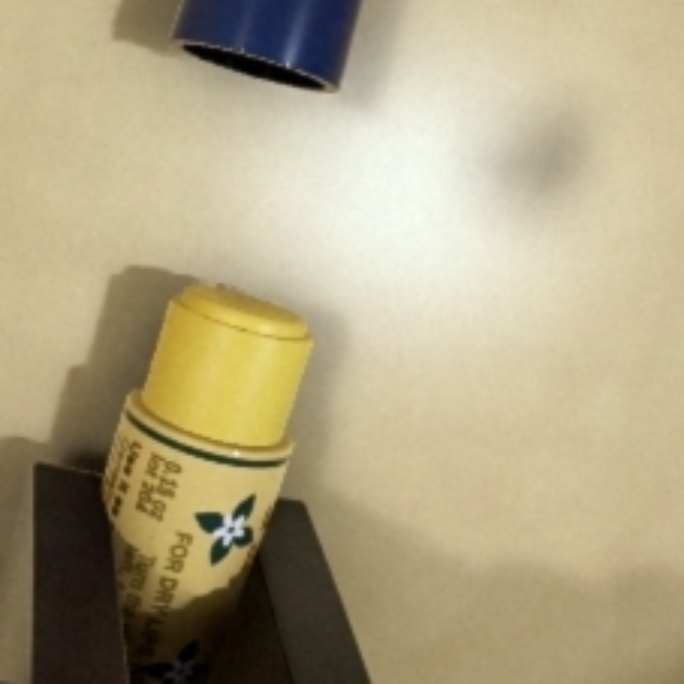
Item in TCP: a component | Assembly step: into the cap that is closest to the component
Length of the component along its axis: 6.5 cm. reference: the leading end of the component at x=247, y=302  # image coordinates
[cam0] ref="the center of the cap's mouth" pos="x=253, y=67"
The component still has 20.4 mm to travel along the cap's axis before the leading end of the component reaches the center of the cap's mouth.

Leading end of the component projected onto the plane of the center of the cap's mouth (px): x=310, y=85
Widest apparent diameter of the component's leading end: 147 px
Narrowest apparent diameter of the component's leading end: 20 px
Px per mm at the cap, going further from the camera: 1.4
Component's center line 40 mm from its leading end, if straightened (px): x=133, y=659
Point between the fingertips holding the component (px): x=145, y=553

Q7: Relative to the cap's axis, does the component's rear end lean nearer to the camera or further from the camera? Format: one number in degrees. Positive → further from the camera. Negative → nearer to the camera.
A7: -1
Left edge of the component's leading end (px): x=176, y=281
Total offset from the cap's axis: 5.6 mm
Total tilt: 1°
